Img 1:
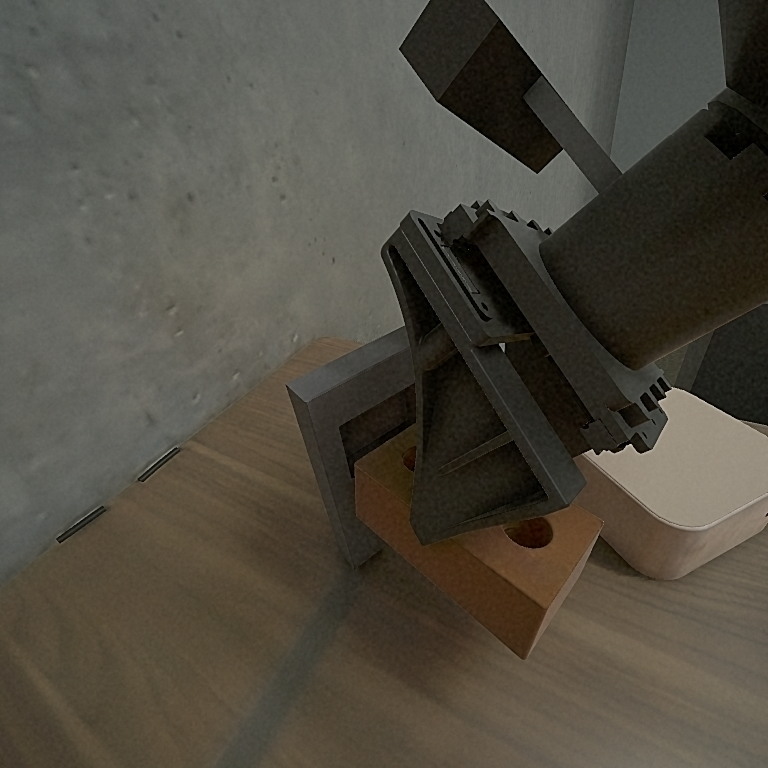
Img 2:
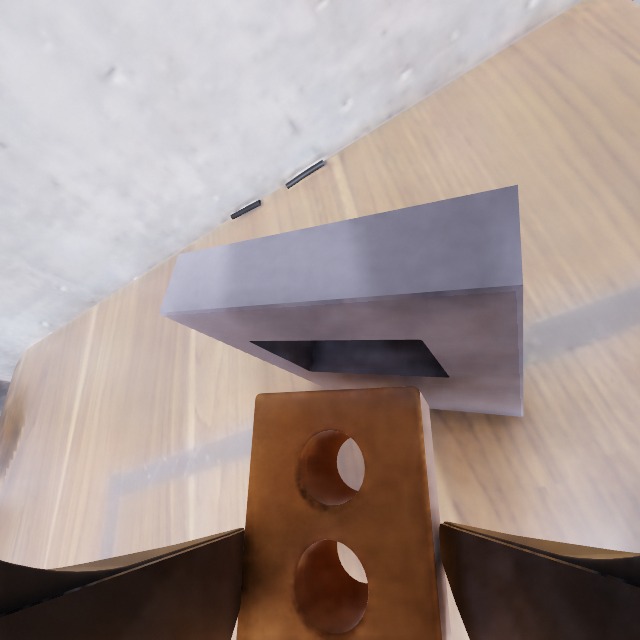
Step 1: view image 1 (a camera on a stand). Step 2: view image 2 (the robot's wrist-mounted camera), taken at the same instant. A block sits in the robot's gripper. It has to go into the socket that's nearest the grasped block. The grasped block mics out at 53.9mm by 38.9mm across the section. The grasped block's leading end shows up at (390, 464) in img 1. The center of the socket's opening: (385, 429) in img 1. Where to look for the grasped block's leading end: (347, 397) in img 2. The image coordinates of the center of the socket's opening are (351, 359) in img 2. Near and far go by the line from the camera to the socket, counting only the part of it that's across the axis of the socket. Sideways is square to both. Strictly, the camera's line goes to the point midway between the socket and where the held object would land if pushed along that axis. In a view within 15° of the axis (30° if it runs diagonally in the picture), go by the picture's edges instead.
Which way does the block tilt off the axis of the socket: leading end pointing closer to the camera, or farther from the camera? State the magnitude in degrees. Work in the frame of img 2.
0°

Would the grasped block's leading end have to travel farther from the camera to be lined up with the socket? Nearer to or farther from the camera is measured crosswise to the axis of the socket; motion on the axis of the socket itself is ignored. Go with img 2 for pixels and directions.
No

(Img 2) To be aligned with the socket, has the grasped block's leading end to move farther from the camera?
No

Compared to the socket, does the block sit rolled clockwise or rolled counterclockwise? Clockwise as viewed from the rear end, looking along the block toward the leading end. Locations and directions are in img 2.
Clockwise

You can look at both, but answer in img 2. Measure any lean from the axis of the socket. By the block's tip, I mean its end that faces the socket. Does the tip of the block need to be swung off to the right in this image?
Yes.

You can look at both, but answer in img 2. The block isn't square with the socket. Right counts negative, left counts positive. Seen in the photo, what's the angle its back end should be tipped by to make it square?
8°

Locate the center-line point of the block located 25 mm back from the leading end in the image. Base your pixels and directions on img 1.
(424, 489)

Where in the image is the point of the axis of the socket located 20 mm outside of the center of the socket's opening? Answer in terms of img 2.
(343, 423)

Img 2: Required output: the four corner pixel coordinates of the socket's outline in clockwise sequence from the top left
(248, 341), (421, 339), (450, 377), (310, 371)

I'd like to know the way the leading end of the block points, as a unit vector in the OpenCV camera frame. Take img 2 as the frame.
[0.01, -0.94, 0.35]

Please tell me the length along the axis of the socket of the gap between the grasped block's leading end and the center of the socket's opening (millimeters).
10

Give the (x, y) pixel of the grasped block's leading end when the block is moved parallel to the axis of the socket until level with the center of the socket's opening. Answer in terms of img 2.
(350, 370)

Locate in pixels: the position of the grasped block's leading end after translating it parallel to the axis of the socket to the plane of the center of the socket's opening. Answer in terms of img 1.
(379, 455)
